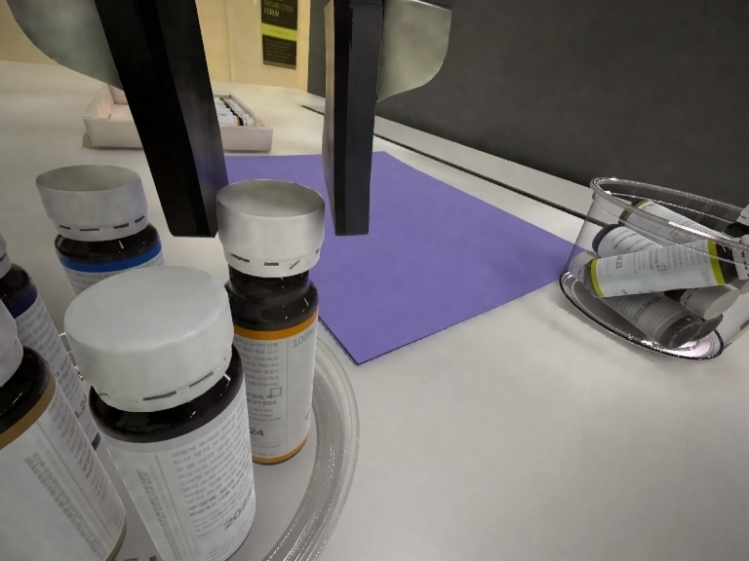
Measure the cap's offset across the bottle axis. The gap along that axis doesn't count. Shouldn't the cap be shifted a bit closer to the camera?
No
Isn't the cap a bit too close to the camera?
Yes
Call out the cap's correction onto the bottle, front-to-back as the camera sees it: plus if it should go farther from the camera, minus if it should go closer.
+2 mm
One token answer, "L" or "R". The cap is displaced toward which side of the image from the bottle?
R
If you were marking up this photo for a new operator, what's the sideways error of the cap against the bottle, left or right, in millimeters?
Right, 1 mm
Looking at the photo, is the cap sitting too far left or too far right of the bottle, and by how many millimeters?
Too far right, 1 mm
